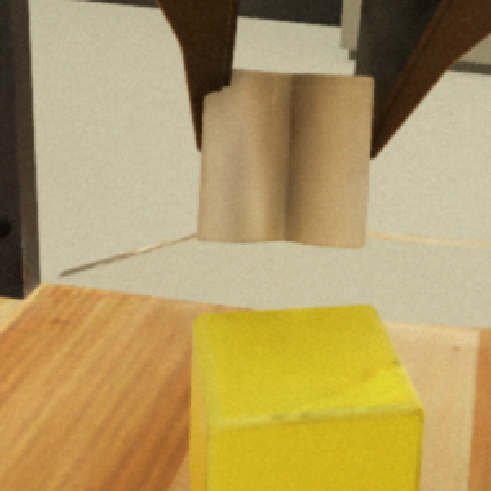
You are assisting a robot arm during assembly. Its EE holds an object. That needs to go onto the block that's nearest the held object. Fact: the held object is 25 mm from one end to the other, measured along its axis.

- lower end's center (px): (285, 236)
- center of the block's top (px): (302, 355)
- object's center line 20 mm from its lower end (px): (292, 107)
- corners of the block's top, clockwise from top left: (193, 311), (375, 301), (427, 406), (208, 425)
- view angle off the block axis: 59.2°
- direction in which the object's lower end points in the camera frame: [-0.05, 1.00, 0.02]
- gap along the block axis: 9.2 mm
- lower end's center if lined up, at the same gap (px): (305, 296)
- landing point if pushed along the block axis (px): (283, 289)
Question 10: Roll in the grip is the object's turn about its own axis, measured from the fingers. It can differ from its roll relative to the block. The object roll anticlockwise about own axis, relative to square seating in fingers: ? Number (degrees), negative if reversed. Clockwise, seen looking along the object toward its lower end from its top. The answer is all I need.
-13.3
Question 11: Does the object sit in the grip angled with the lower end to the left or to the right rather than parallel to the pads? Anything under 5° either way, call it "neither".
neither
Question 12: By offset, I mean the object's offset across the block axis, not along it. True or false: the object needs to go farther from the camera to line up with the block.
False
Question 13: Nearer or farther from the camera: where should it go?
nearer
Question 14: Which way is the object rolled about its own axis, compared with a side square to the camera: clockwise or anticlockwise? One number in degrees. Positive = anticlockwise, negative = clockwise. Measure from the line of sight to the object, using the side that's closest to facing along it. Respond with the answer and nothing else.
-2.9
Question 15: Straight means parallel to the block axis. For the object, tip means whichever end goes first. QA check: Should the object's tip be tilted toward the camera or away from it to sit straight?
The tip should be tilted 17.8° away from the camera.
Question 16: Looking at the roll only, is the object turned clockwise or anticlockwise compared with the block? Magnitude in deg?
clockwise, 12.5°
